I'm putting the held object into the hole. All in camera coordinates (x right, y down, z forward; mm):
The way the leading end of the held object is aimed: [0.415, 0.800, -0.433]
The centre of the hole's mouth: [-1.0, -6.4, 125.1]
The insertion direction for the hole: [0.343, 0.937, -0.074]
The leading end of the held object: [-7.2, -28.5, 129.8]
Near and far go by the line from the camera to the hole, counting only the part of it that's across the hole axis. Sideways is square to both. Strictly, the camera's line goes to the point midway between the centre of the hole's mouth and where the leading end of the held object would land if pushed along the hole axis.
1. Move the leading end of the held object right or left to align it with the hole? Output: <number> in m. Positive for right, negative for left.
-0.0018

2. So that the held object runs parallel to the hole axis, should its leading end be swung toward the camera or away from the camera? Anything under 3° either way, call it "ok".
away

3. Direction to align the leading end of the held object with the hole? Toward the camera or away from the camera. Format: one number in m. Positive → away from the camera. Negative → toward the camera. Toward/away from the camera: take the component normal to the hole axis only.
-0.0030

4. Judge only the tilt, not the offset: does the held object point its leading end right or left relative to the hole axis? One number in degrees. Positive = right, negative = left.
+7.0
